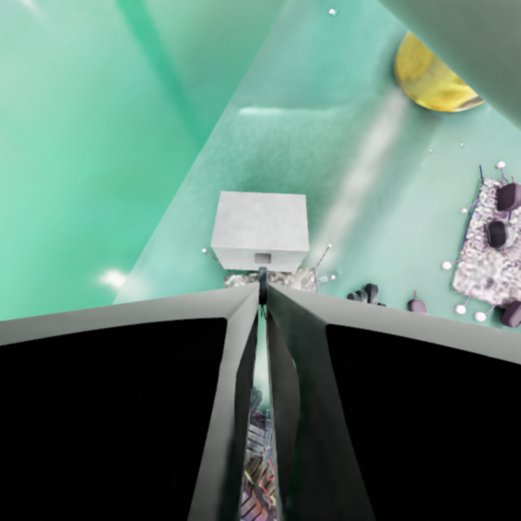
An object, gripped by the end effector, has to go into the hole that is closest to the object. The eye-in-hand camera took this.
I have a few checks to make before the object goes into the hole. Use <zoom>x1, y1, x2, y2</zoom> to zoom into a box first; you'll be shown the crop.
<zoom>190, 220, 320, 350</zoom>
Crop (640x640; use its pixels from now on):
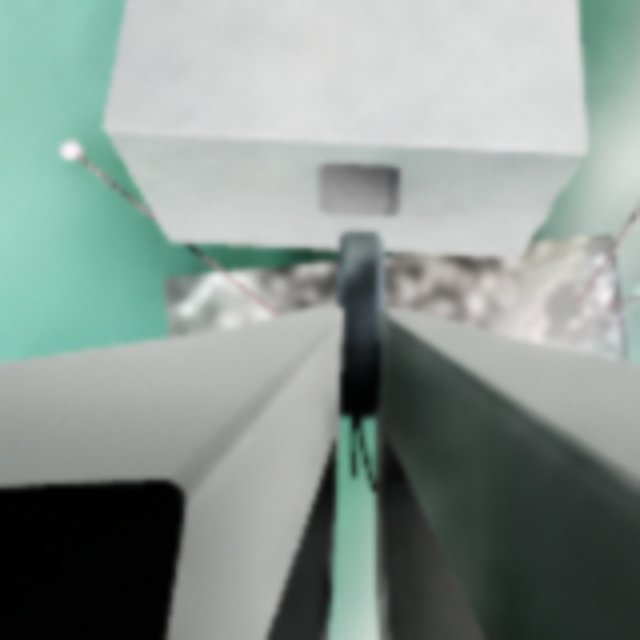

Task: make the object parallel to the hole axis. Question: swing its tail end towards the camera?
No

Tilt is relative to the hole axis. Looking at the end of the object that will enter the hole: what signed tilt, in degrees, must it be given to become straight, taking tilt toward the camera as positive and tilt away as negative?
20°

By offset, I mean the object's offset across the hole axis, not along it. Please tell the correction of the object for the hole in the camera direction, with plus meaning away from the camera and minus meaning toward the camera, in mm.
+2 mm

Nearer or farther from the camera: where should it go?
farther

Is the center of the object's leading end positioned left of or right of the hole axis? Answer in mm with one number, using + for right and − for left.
0

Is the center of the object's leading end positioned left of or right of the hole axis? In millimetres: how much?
0 mm
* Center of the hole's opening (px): (359, 192)
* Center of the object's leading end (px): (361, 243)
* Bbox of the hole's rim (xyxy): [316, 163, 406, 217]
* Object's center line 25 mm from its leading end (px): (357, 441)
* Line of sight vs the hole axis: 67°
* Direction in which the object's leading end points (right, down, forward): [0.03, -0.73, 0.68]
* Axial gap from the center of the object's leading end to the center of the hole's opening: 7 mm
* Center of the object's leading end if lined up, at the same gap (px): (357, 248)
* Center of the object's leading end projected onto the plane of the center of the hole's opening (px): (364, 186)
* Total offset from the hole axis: 2 mm
